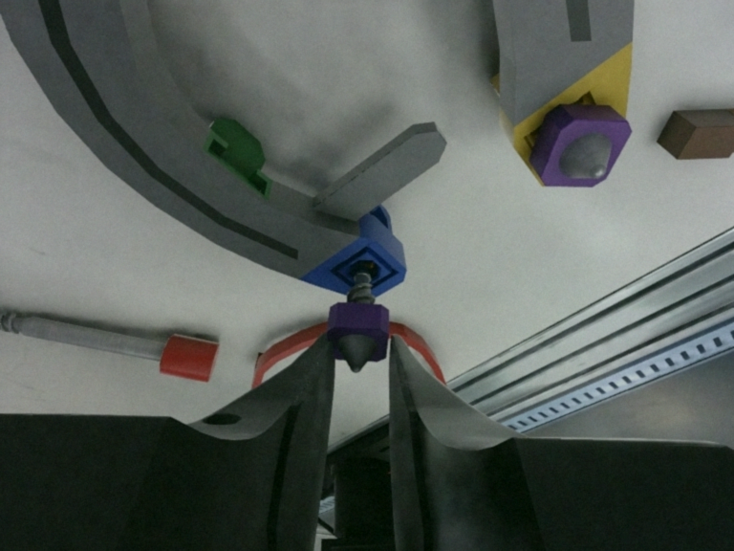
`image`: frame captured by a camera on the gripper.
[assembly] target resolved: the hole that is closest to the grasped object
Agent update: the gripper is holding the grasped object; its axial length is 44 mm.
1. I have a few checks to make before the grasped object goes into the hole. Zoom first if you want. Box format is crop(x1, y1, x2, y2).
crop(310, 240, 410, 340)
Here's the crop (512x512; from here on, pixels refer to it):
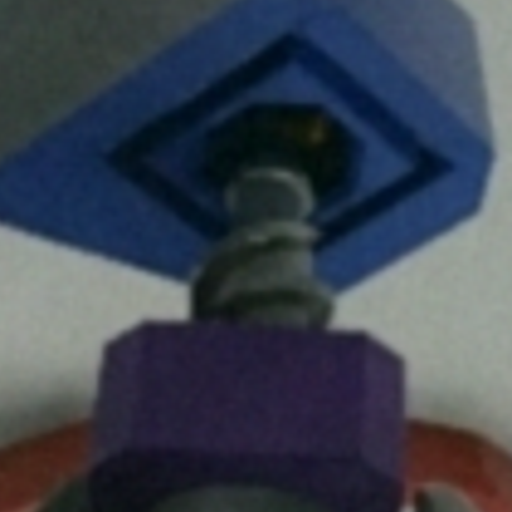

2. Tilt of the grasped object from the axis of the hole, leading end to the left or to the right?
Right

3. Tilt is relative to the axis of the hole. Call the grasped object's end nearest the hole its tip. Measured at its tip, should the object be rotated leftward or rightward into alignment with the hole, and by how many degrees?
Leftward, 5°

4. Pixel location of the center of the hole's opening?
[278, 164]

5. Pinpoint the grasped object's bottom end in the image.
[270, 173]

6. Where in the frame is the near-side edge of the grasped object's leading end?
[269, 146]

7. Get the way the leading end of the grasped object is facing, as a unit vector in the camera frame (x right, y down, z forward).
[0.05, -0.74, 0.68]

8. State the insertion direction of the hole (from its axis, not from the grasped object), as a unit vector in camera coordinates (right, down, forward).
[-0.04, -0.71, 0.70]

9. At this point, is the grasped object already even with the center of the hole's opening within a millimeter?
Yes

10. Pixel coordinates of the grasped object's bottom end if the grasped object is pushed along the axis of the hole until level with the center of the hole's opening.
[270, 169]
